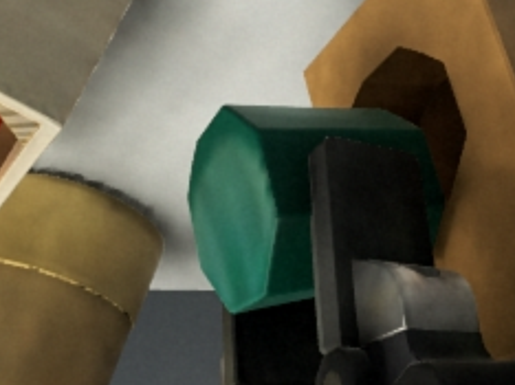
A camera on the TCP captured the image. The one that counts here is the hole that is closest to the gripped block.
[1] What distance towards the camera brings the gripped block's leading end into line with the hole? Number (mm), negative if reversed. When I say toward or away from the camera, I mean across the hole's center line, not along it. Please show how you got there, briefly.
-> Leading end at (385, 198), hole at (399, 138)
Gap along the axis ≈ 3.3 mm
Pushed straight in, it lands at (397, 198)
Its miss has a component of 2.9 px farther from the camera
Scale that way ≈ 2.7 px/mm
Offset = 2.9 / 2.7 = 1.1 mm
Answer: 1.1
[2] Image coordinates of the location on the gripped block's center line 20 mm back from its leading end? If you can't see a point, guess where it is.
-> (312, 203)
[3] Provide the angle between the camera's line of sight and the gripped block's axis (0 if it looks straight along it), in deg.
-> 52
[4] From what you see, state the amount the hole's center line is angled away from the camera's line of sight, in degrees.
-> 51
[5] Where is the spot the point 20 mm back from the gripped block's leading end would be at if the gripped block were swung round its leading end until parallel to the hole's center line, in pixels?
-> (312, 202)
